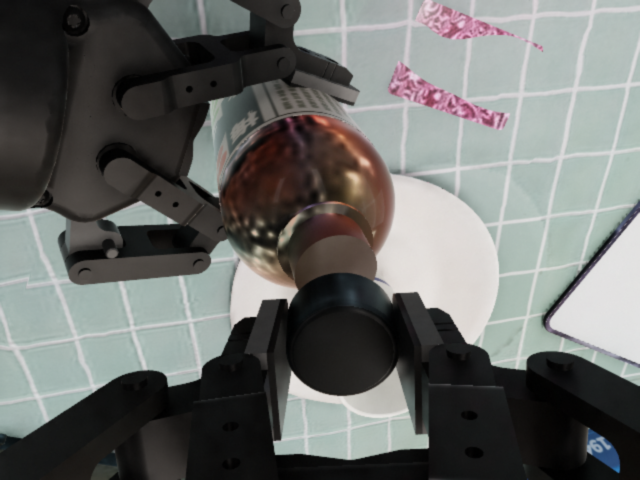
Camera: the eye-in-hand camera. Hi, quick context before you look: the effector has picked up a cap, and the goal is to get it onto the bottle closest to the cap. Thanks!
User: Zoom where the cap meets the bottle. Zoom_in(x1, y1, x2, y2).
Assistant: zoom_in(220, 200, 450, 430)
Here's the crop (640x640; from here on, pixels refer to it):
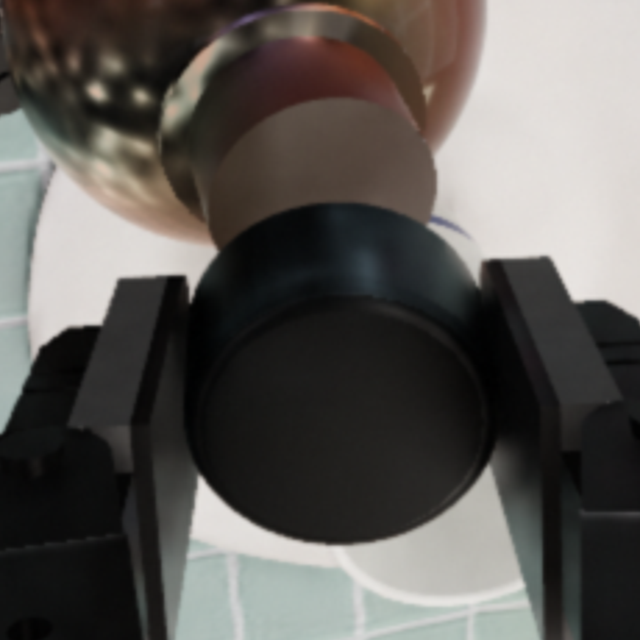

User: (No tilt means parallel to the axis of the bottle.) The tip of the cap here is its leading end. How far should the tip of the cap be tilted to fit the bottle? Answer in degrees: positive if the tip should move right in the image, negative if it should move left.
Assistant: -9°

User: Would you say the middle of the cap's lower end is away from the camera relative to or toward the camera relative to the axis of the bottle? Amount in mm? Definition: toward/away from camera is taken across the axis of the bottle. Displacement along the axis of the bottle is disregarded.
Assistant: 8.5 mm away

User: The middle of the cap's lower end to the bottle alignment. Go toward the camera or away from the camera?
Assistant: Toward

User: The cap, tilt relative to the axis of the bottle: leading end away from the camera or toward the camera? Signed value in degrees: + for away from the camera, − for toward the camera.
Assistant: +8
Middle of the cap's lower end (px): (335, 330)
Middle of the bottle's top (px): (323, 201)
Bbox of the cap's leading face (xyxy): [187, 200, 483, 449]
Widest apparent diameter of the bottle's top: 236 px
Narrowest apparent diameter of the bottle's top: 191 px
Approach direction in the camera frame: [-0.20, -0.49, 0.85]
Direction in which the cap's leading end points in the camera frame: [-0.01, -0.43, 0.90]
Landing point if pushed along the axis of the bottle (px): (314, 273)
